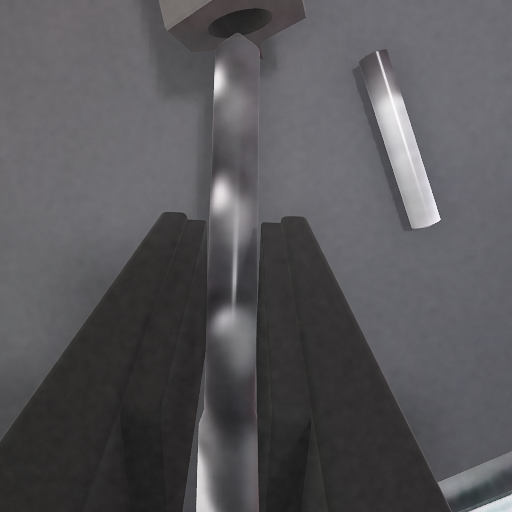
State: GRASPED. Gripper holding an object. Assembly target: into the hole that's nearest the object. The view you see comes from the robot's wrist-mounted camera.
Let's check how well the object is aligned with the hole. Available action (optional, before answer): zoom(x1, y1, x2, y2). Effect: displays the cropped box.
zoom(110, 0, 380, 270)
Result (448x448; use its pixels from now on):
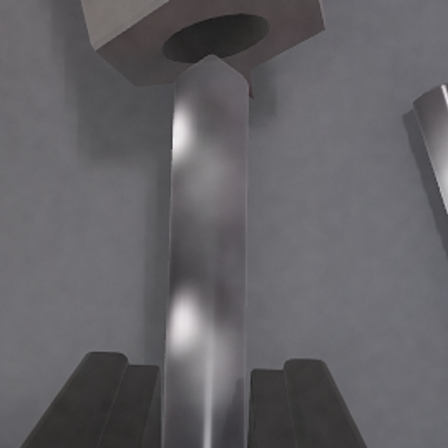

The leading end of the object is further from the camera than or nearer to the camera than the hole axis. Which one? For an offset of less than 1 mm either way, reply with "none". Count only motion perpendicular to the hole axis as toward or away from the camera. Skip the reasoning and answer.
further

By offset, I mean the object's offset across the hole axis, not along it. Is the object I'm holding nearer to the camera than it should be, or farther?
It's farther than it should be.

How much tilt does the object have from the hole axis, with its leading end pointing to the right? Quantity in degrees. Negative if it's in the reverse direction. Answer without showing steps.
12

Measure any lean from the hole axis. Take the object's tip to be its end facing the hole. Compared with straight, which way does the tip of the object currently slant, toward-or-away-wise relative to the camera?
Away from the camera

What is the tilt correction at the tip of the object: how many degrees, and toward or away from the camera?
14° toward the camera
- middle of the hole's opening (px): [215, 39]
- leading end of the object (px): [212, 56]
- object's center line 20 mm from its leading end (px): [208, 234]
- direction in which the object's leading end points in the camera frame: [0.02, -0.99, 0.11]
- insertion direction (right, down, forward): [-0.22, -0.97, -0.12]

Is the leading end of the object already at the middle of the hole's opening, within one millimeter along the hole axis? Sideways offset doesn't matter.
yes
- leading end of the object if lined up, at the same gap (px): [216, 45]
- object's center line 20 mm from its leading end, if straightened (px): [251, 241]
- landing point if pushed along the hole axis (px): [211, 51]
